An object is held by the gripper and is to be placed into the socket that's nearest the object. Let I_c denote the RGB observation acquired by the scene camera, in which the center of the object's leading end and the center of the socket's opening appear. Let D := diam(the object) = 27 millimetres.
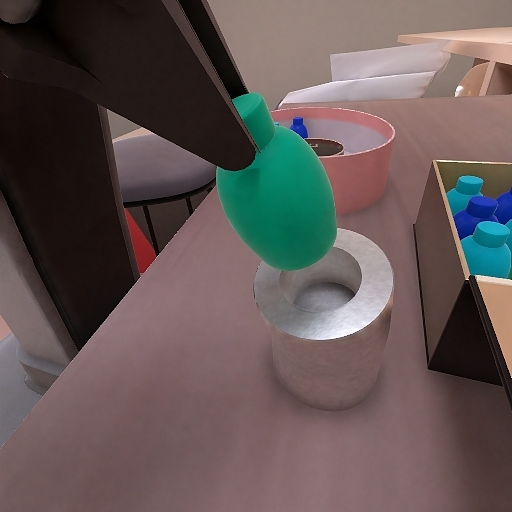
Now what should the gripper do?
Swing the object's back end 9° to the right, pivoting on its leading end. Shift the object 4 mm to the right and 4 mm away from the viewer. Then guide it straight in.

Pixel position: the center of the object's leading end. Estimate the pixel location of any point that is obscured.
(298, 240)

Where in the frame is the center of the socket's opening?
(319, 276)

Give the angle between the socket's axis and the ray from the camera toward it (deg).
36°

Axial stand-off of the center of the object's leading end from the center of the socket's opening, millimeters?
24 mm

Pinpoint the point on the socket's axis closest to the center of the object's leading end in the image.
(309, 228)

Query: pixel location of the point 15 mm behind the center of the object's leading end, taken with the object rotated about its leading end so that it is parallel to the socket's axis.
(288, 201)

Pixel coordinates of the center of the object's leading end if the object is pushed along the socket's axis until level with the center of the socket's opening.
(309, 287)
